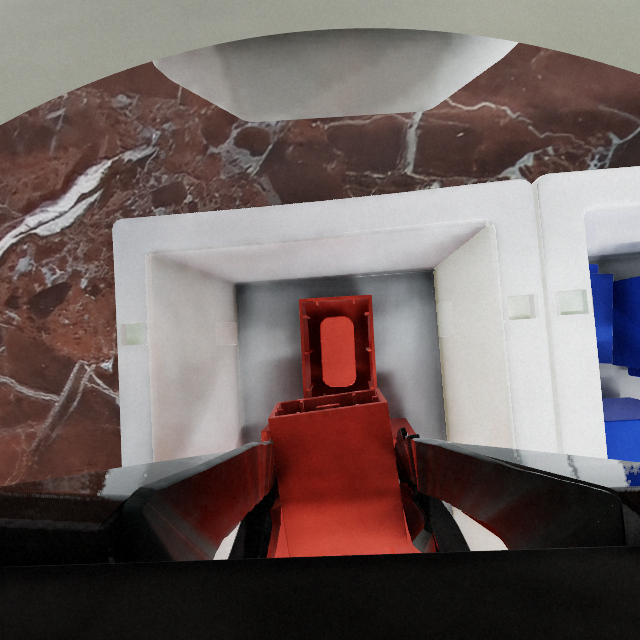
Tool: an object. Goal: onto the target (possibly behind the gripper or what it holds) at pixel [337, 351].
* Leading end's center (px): [336, 455]
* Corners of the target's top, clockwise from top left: [298, 298], [372, 293], [378, 407], [303, 409]
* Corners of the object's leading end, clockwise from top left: [276, 402], [378, 387], [396, 509], [295, 522]
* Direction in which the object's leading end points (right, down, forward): [0.03, -0.03, 1.00]
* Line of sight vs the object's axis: 24 deg
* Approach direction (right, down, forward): [0.09, 0.04, 1.00]
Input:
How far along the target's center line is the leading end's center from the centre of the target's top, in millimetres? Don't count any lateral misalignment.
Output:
Hard to tell when looking along the axis: probably 34 to 50 mm. A look from the side would settle it.
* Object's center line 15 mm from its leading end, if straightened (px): [334, 476]
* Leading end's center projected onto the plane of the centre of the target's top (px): [340, 422]
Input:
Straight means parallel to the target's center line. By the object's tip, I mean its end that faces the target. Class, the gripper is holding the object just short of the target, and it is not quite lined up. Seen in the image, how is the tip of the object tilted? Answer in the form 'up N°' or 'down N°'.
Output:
up 4°
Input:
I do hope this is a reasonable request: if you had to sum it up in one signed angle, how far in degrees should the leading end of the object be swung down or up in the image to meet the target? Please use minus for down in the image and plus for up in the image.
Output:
-4°
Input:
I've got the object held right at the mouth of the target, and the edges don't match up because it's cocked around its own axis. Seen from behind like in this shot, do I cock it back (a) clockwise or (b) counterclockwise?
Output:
a
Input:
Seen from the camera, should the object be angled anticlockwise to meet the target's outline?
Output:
No
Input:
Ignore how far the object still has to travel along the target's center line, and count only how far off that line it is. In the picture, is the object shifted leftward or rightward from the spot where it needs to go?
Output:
It's shifted rightward.
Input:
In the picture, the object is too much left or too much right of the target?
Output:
Too much right
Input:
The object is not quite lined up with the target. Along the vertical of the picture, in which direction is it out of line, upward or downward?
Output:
Downward
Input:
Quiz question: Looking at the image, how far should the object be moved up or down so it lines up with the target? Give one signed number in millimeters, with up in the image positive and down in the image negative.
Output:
+30.0 mm
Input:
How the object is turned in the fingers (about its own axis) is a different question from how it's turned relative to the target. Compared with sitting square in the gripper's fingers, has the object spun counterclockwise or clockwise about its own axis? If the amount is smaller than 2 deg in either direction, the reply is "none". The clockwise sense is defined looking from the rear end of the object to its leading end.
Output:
Counterclockwise
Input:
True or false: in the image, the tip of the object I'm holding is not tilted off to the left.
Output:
False
